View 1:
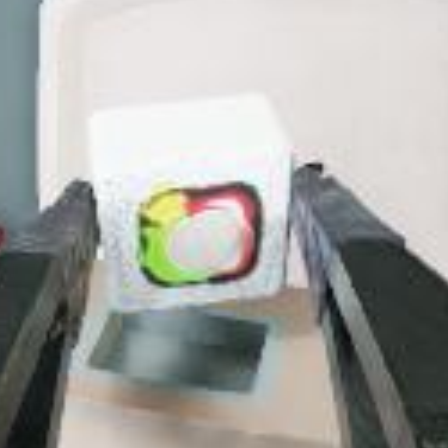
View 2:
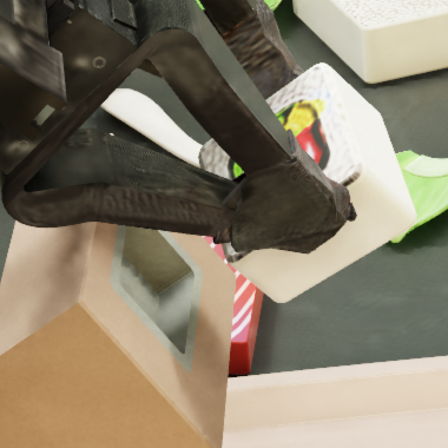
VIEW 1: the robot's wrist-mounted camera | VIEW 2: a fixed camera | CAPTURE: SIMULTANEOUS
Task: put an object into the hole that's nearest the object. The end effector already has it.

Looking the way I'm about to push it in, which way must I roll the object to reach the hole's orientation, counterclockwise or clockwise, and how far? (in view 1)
Clockwise, 23.0°.
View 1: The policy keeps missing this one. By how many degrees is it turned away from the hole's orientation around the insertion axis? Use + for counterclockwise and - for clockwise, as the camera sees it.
23.0°
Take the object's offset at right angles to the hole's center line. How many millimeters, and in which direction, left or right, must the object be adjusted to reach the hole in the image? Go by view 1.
3.5 mm, left
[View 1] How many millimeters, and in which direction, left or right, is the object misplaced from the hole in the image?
3.5 mm, right
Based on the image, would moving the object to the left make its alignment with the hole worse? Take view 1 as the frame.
No
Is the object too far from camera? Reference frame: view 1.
No
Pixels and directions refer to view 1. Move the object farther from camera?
Yes
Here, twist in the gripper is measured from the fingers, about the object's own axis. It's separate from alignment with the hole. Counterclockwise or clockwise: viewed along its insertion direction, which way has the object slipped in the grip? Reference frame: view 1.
It has slipped counterclockwise in the grip.
